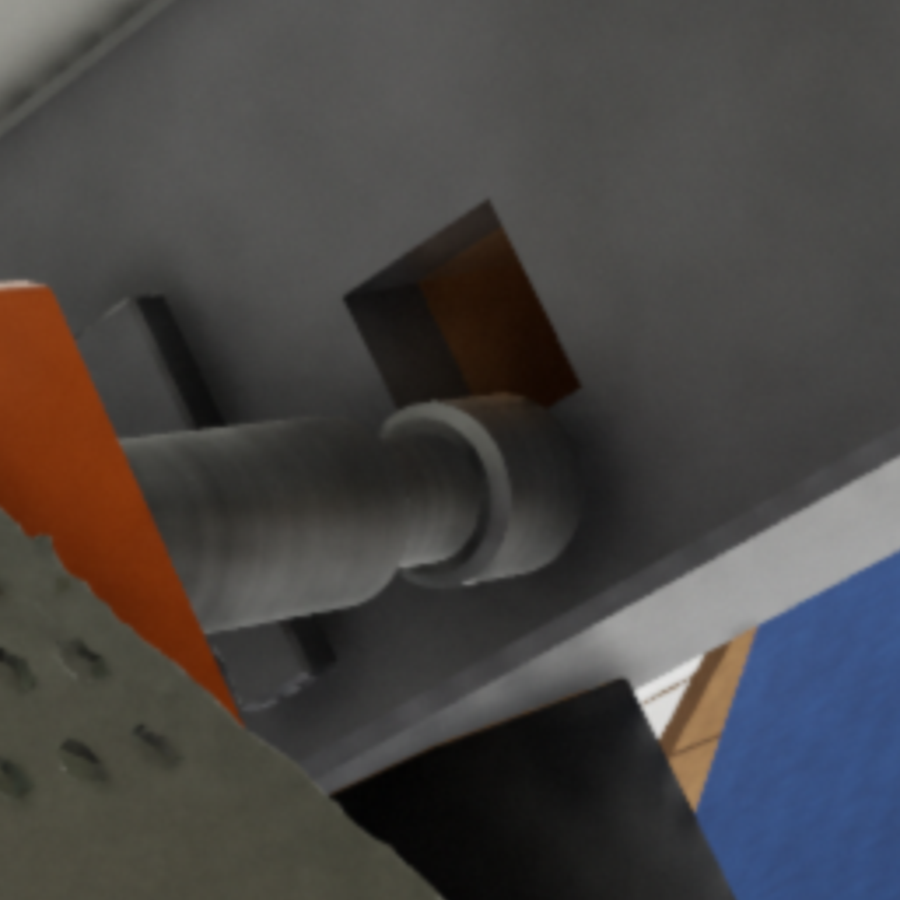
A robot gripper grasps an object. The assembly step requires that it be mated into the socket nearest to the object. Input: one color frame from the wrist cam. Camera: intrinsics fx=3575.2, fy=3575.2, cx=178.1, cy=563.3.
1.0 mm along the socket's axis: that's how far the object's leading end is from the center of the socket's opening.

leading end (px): [515, 483]
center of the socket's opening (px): [460, 340]
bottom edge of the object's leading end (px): [532, 571]
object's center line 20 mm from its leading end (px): [233, 526]
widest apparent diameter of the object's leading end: 180 px
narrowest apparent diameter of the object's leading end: 149 px
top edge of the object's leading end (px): [497, 394]
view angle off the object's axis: 35 deg
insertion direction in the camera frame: [0.63, -0.16, 0.76]
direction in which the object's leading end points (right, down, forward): [0.64, -0.10, 0.77]
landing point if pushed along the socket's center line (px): [527, 479]
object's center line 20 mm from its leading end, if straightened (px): [237, 554]

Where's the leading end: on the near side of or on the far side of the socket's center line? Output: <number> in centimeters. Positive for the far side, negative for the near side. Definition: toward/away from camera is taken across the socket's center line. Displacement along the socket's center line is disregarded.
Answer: -0.19

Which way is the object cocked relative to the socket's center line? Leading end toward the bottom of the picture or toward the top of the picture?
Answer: down
